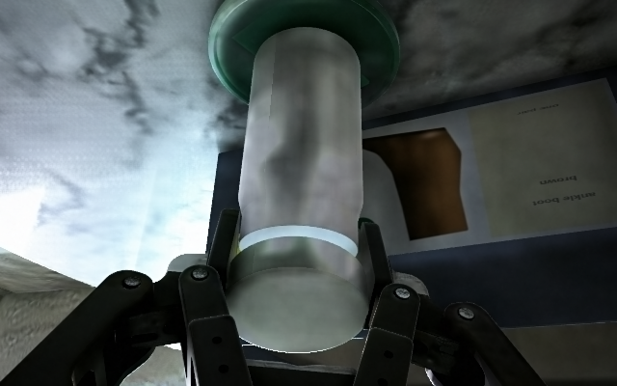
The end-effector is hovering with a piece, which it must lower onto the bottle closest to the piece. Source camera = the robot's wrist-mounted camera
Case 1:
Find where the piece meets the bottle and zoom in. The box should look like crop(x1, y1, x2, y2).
crop(170, 136, 420, 386)
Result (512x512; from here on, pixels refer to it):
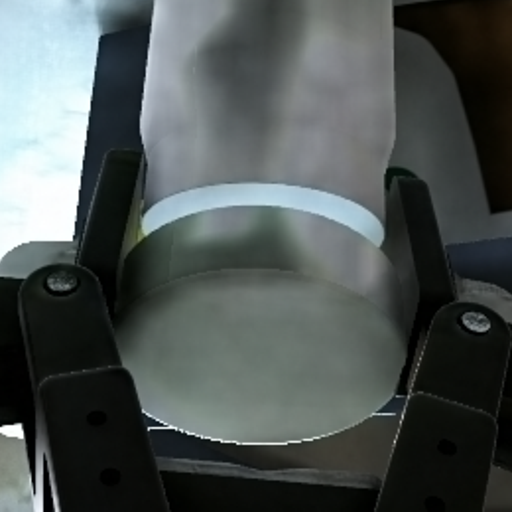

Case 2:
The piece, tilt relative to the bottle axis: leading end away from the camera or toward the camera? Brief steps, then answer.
If it were straight, the piece would be seen about 72° from end-on
It's seen about 53° from end-on
Its back end leans 72 - 53 = 19° toward the camera, so its leading end points away from the camera
So: away

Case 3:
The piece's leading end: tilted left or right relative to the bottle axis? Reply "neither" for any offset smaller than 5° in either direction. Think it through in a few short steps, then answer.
Leading end at x=258, y=302
10 mm back along its center line: x=256, y=351
If it were straight, that would be at x=255, y=359
The difference has a component of 0.4 px right
At about 5.99 px/mm, that's 0.4 / 5.99 = 0.1 mm
Its back end leans asin(0.1 / 10) = 1° that way, so its leading end points left
So: neither

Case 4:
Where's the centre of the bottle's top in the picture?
x=263, y=234

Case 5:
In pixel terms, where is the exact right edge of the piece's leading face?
x=401, y=307

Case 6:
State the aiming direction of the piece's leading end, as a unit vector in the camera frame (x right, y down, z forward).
[0.01, -0.67, 0.74]

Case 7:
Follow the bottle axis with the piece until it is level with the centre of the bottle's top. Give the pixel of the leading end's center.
x=261, y=235
